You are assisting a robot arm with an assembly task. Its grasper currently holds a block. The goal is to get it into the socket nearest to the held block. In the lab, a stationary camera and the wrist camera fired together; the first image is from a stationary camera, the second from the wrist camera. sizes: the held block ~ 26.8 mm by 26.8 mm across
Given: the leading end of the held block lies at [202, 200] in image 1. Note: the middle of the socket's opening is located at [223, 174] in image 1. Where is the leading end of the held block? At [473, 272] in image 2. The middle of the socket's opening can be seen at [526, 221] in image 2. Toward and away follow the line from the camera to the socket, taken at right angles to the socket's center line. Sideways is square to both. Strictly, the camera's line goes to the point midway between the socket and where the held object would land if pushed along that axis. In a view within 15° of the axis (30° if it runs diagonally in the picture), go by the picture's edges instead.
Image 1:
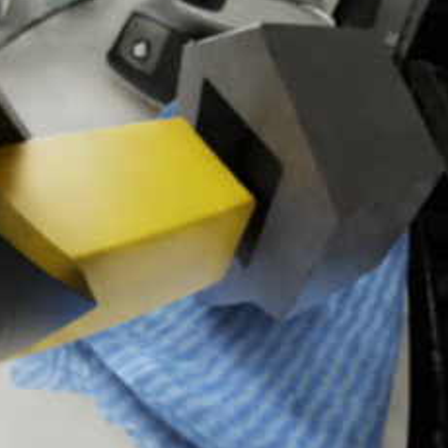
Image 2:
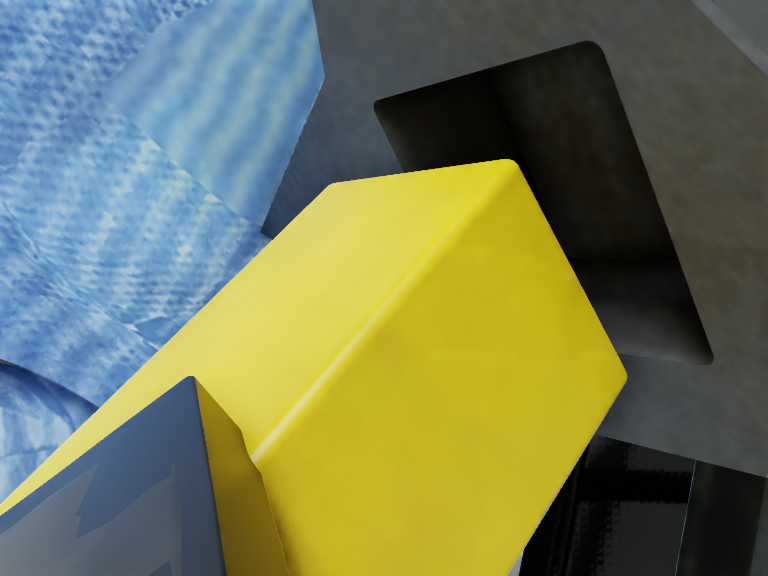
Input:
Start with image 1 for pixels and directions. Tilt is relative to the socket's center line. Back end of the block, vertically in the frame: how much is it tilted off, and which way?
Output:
3.0°, down
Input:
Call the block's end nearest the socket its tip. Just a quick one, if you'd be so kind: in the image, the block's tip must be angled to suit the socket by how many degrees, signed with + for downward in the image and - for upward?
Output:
+3.0°
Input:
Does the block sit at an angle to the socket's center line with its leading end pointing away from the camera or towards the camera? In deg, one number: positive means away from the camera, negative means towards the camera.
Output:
8.5
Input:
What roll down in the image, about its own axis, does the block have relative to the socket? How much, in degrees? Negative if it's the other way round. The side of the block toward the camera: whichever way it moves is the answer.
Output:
2.2
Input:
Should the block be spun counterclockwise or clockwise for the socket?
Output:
Counterclockwise
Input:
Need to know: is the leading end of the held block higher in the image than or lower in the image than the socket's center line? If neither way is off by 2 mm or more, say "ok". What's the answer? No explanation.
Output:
Lower
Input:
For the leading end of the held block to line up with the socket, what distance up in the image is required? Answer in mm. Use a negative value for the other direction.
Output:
4.4
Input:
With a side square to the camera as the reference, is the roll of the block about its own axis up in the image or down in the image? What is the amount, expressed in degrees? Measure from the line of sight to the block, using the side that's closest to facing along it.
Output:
35.4 degrees up
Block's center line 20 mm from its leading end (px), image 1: [115, 226]
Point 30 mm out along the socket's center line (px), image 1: [86, 202]
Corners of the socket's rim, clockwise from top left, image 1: [203, 74], [284, 166], [246, 272], [187, 179]
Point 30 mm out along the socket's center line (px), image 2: [308, 404]
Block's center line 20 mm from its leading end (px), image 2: [357, 415]
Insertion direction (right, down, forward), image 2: [0.70, -0.56, 0.45]
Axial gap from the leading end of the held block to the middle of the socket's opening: 5.9 mm
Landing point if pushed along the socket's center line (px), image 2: [509, 242]
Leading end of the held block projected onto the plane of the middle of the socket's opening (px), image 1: [226, 194]
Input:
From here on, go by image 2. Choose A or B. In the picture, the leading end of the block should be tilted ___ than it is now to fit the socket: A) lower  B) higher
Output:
A
